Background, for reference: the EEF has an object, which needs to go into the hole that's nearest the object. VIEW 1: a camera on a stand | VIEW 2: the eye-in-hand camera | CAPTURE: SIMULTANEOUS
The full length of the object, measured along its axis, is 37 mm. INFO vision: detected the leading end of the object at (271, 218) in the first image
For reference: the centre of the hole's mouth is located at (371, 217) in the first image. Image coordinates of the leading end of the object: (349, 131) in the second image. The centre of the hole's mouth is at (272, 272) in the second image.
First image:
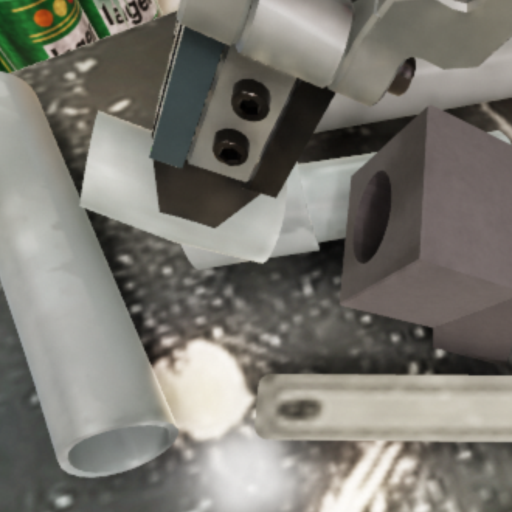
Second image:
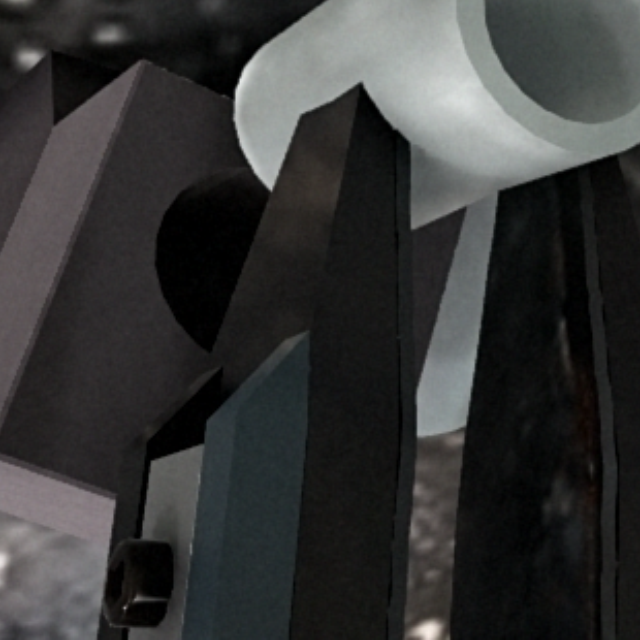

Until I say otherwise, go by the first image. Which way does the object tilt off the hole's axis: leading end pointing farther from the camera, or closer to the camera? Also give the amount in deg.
1° farther
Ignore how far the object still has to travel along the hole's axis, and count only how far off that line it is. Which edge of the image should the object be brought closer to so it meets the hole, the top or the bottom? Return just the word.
top
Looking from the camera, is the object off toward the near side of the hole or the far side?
Far side
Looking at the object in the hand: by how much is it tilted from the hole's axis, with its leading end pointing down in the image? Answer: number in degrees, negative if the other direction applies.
1
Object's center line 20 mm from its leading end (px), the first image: (180, 188)
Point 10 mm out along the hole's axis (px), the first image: (333, 204)
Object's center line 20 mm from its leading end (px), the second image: (459, 79)
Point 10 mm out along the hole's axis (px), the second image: (315, 254)
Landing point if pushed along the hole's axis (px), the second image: (252, 182)
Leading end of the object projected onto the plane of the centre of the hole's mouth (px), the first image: (356, 244)
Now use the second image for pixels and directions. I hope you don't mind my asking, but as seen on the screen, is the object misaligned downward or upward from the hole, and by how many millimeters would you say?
Upward, 8.5 mm
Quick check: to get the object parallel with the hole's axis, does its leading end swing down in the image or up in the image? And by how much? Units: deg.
1° down
